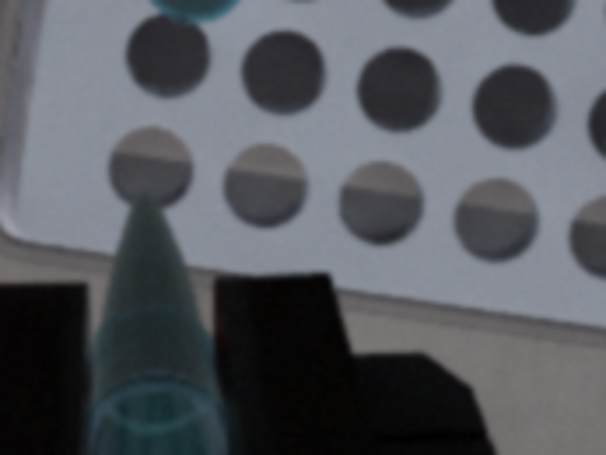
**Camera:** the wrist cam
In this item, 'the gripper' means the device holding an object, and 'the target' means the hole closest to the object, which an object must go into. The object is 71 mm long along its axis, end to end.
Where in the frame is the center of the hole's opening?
(151, 167)
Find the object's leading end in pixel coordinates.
(145, 199)
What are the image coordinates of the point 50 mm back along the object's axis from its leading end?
(153, 358)
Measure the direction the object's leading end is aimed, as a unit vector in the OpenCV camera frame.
[0.02, -0.06, 1.00]
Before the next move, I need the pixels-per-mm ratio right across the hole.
11.0
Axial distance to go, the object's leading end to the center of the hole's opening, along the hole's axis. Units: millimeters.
Unclear when looking along the axis: roughly 11 to 36 mm. A side view would help.
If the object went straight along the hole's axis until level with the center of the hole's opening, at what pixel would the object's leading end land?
(139, 149)
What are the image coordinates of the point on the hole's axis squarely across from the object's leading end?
(158, 219)
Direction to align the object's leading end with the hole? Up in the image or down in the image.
Down
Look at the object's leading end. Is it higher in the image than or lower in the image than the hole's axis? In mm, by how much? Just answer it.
Higher, 2 mm
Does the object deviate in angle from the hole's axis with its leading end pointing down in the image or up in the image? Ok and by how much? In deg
Down, 1.0 degrees
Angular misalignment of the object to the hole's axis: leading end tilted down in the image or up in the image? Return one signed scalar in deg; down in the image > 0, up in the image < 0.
1.0
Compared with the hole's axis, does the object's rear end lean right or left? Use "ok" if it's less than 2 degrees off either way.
ok
